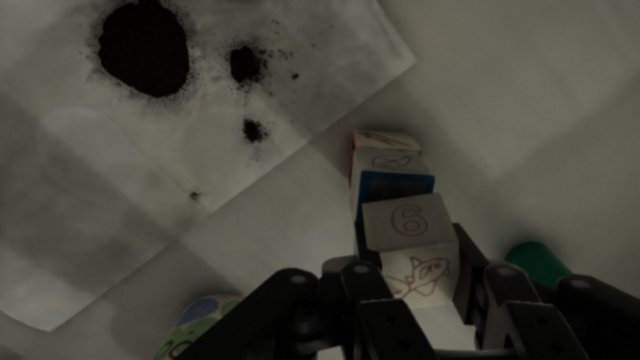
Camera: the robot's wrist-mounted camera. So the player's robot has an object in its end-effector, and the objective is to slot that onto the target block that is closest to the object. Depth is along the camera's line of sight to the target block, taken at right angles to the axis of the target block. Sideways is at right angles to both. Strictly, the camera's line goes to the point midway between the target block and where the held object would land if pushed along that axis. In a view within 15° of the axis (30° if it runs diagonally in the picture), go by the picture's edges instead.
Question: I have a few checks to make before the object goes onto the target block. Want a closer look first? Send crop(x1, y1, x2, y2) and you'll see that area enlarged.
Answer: crop(310, 160, 470, 320)
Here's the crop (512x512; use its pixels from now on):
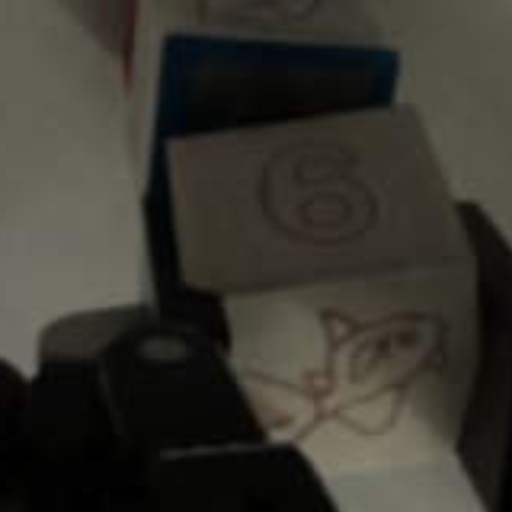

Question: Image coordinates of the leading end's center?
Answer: [297, 213]

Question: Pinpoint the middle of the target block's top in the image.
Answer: [268, 148]

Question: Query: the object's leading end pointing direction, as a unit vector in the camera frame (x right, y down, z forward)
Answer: [0.01, -0.52, 0.85]

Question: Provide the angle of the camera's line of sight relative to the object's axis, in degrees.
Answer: 39

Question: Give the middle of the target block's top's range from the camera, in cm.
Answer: 17.6 cm

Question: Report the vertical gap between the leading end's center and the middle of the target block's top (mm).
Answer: 4

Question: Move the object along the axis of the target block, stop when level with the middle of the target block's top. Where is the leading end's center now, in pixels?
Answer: [292, 198]

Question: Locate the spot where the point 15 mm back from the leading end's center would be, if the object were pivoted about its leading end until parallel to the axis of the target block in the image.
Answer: [321, 275]

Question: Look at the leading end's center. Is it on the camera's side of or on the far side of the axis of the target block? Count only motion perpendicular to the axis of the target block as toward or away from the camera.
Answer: Far side

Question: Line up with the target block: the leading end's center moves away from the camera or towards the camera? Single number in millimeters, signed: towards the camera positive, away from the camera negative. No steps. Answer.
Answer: +8

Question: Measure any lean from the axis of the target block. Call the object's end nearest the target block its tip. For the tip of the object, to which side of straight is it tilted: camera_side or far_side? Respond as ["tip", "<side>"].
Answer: ["tip", "camera_side"]

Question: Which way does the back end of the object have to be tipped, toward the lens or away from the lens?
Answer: Toward the lens

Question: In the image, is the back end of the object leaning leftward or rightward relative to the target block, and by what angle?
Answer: Leftward, 4°

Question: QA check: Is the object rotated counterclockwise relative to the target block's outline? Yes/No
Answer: Yes

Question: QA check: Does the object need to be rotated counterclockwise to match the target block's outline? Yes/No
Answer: No

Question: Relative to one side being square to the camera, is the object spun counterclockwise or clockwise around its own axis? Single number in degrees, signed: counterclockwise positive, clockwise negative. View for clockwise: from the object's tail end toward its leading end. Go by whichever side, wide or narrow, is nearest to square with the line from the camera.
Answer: -6

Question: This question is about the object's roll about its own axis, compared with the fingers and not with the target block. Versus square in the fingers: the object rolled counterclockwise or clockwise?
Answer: Counterclockwise
